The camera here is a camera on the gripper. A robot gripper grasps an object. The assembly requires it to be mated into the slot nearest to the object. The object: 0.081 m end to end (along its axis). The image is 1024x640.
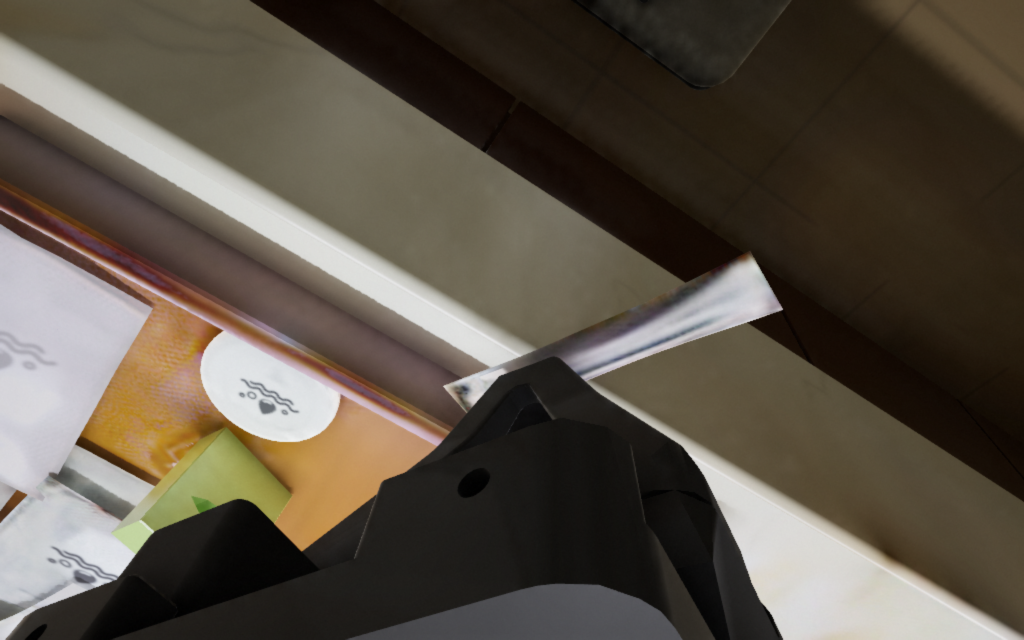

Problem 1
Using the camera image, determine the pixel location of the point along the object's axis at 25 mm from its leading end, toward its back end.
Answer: (542, 374)
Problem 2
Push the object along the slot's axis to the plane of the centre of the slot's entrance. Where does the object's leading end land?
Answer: (226, 505)
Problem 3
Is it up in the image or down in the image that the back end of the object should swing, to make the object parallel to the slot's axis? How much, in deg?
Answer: Down, 0.1°
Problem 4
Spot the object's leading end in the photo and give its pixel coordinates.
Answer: (460, 408)
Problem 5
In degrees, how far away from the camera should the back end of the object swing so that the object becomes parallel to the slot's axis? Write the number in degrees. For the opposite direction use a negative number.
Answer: -1.6
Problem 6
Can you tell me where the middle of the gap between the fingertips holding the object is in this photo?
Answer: (538, 377)
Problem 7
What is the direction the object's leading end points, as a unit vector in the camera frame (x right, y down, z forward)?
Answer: [-0.85, 0.39, 0.35]
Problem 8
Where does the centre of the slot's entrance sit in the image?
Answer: (212, 513)
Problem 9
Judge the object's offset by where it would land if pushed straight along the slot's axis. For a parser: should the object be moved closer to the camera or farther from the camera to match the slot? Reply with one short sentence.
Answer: It should be moved closer to the camera.
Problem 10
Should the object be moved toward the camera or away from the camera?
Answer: toward the camera
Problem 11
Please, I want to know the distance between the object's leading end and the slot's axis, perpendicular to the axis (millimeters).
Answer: 5.5 mm
